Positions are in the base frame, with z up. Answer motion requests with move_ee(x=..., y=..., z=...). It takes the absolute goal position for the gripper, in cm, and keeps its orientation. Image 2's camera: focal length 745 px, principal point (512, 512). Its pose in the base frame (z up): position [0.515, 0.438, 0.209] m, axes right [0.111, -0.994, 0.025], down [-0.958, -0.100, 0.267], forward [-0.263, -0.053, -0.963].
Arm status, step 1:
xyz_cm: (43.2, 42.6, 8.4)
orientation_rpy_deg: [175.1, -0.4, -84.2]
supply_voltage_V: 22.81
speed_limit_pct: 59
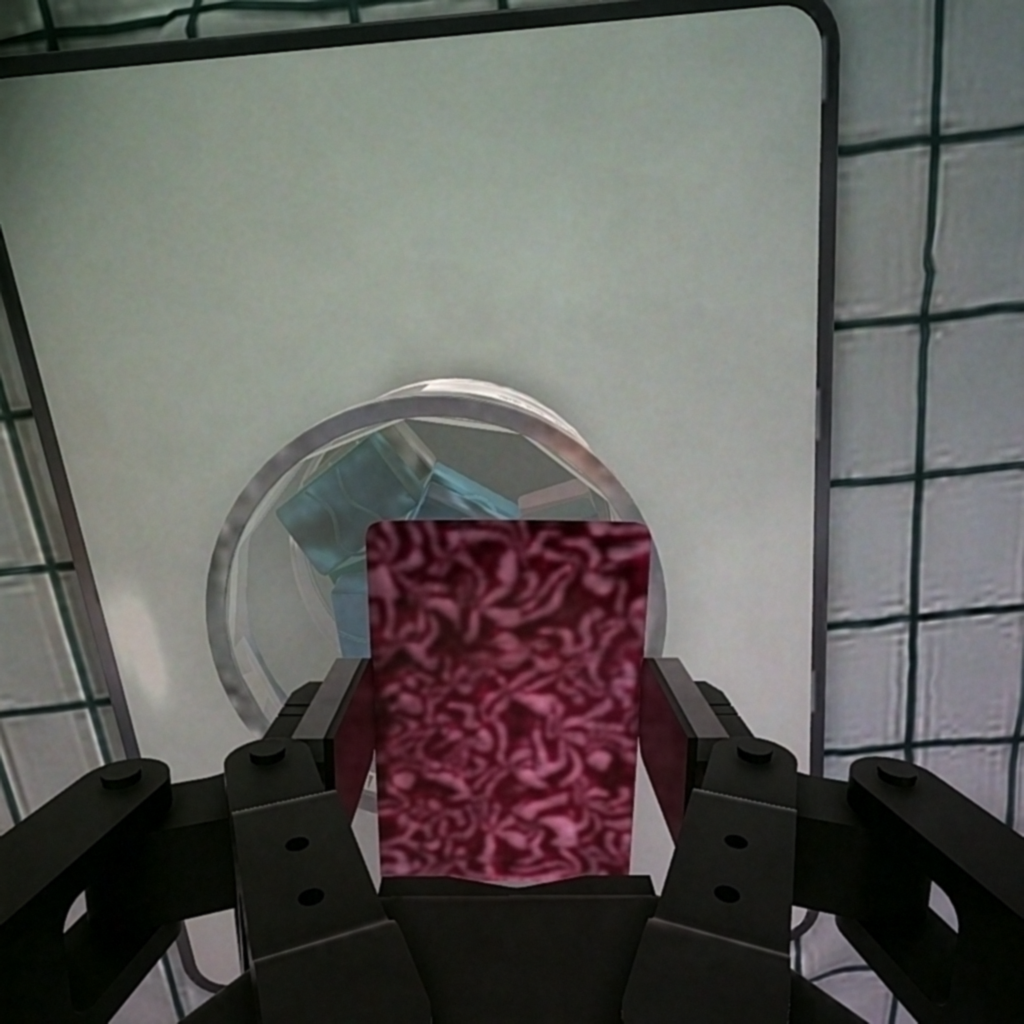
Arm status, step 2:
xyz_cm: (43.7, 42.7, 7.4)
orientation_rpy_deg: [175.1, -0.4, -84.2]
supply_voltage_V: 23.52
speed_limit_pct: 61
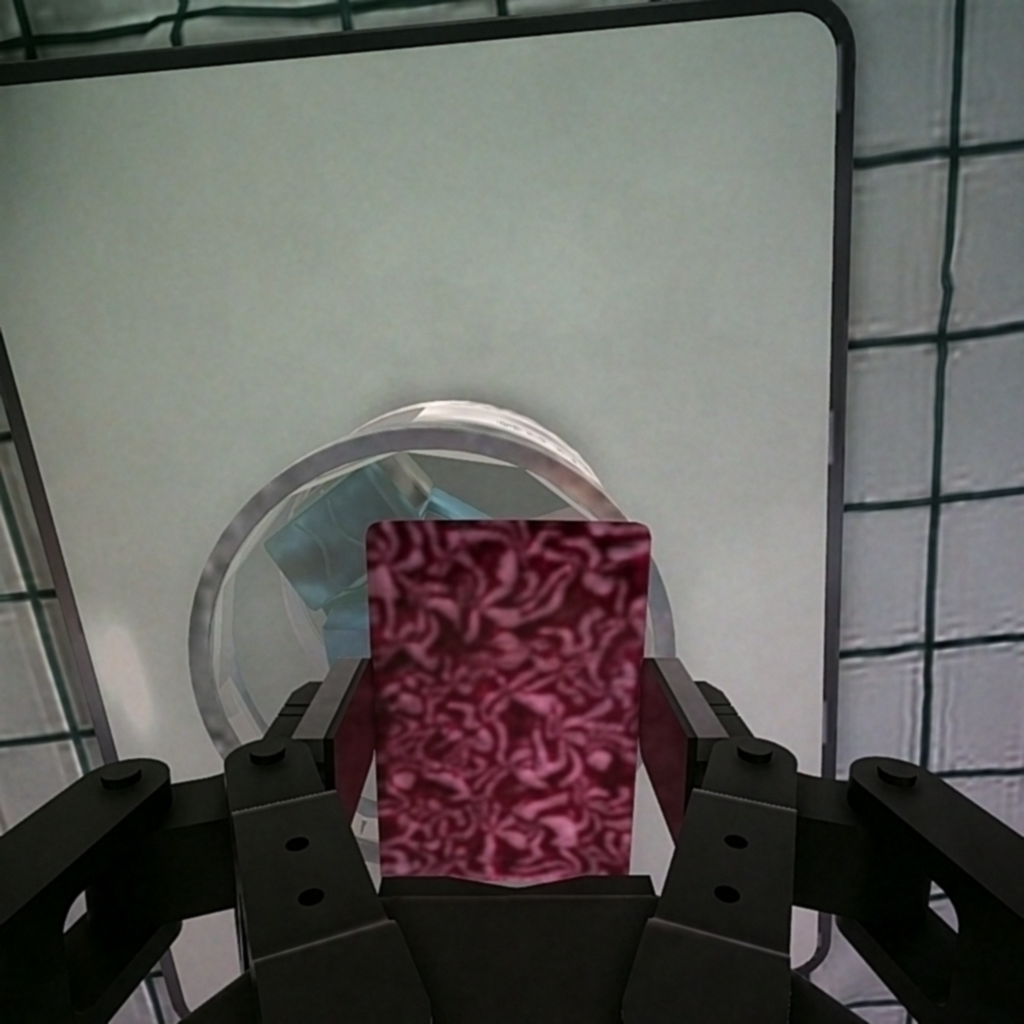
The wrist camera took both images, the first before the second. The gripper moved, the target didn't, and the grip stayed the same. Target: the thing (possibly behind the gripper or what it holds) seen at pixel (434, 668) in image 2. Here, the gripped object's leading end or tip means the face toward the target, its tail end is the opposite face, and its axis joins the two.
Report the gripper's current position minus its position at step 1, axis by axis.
(0.5, 0.1, -1.0)
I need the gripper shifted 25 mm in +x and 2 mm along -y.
move_ee(x=46.2, y=42.5, z=7.4)
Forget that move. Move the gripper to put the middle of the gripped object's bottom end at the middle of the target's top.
move_ee(x=44.6, y=44.3, z=7.3)
